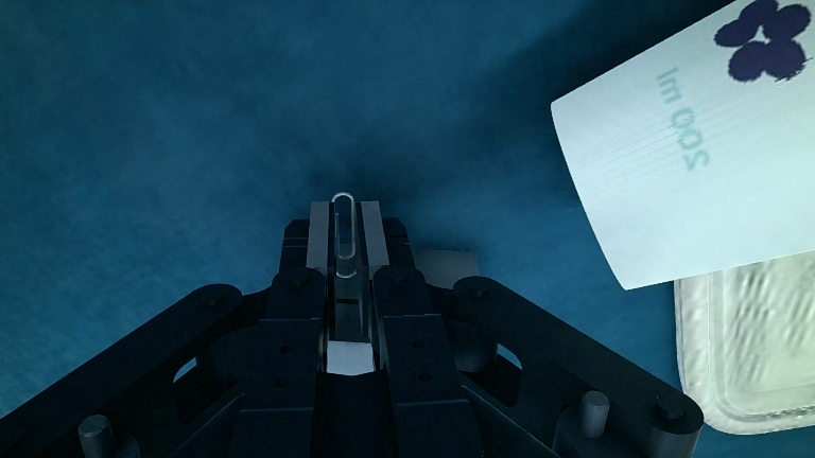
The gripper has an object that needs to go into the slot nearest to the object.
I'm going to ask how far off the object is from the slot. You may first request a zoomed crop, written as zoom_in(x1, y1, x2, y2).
zoom_in(250, 160, 410, 320)
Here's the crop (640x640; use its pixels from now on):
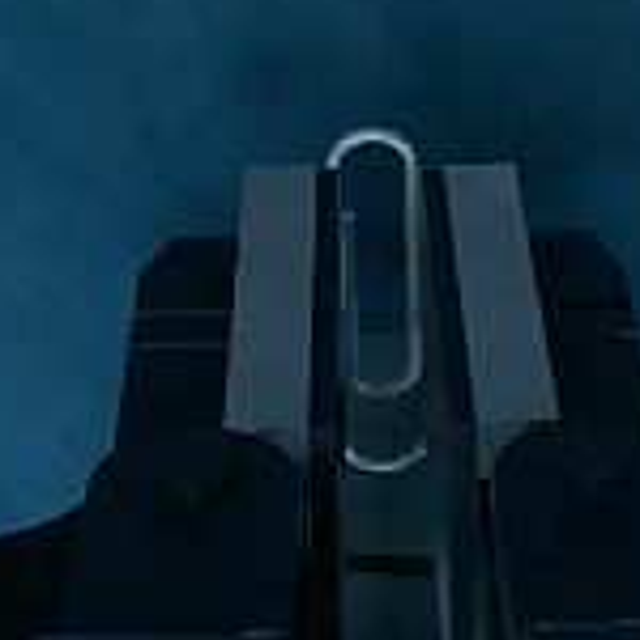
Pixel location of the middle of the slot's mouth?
[386, 564]
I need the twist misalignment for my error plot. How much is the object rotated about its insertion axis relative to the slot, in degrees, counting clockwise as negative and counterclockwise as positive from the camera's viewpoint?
8°
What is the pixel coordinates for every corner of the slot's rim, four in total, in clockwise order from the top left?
[328, 551], [447, 558], [445, 577], [325, 570]
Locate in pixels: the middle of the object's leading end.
[384, 470]
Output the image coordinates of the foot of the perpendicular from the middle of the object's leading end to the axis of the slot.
[386, 544]
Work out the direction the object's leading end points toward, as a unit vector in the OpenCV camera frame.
[-0.03, 0.89, 0.46]
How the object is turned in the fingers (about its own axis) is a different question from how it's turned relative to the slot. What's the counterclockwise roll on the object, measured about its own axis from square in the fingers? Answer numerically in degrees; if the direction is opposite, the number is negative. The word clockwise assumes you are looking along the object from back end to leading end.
2
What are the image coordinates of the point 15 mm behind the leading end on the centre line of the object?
[381, 296]
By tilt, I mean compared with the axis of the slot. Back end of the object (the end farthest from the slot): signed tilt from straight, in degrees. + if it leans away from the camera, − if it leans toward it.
12°
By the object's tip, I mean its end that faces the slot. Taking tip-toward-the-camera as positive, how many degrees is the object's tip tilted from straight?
12 degrees
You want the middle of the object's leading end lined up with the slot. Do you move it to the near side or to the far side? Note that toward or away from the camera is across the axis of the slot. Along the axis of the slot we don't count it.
Near side
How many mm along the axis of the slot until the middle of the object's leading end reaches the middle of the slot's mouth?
2 mm
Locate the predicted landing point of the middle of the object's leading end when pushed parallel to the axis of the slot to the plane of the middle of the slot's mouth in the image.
[384, 490]
